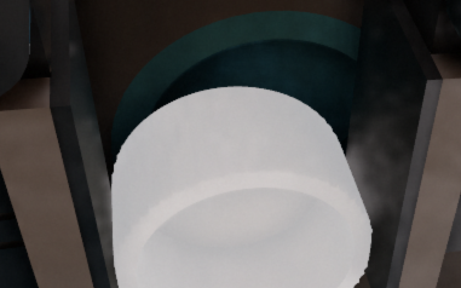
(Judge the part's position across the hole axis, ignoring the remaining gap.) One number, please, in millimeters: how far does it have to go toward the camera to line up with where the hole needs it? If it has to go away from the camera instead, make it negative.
+1.6 mm
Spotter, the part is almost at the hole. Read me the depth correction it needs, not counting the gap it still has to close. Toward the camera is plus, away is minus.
+1.6 mm
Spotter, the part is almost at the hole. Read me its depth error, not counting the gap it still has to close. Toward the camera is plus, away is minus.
-1.6 mm
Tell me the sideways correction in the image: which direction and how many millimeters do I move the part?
Right, 6.3 mm
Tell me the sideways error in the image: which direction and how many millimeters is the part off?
Left, 6.3 mm
